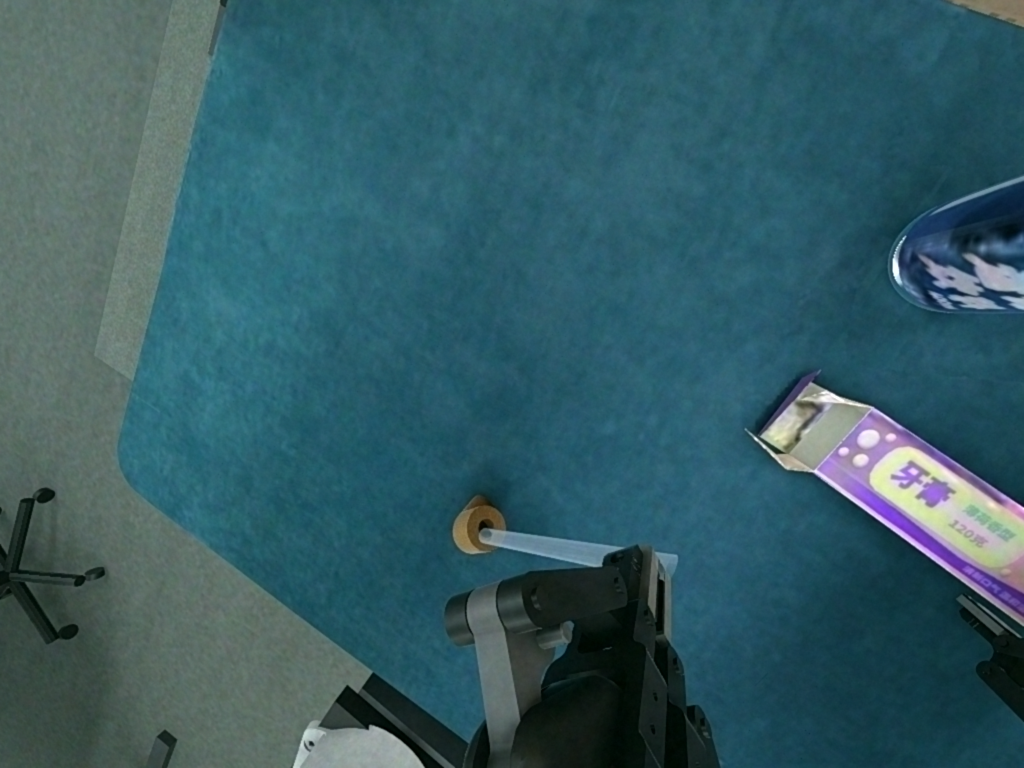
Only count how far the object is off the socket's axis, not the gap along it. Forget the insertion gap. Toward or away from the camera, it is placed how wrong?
Too much toward the camera
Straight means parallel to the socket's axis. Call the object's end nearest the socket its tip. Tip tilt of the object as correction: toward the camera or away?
As correction, the tip should be tilted 3° toward the camera.
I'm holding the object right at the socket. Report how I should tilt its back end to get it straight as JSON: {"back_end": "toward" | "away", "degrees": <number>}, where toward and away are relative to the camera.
{"back_end": "away", "degrees": 3}
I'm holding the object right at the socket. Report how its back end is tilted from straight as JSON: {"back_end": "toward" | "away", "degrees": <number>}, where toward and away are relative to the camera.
{"back_end": "toward", "degrees": 3}
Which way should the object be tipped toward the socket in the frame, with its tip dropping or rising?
dropping
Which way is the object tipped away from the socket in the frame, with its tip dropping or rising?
rising
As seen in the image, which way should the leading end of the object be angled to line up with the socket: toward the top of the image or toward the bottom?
bottom
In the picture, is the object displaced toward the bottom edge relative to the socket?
Yes
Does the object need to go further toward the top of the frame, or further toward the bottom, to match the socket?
Further toward the top
